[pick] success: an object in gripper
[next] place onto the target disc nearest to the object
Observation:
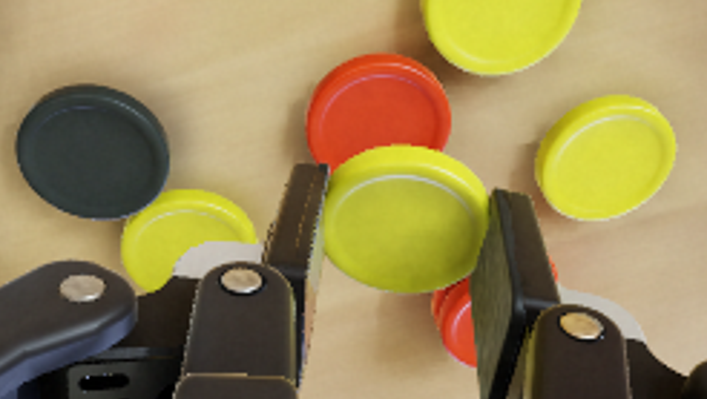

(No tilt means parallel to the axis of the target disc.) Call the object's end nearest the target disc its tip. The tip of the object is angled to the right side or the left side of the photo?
It is angled to the right side.
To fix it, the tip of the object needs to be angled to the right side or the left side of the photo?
It needs to be angled to the left side.
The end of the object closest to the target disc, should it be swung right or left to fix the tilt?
It should be swung left.
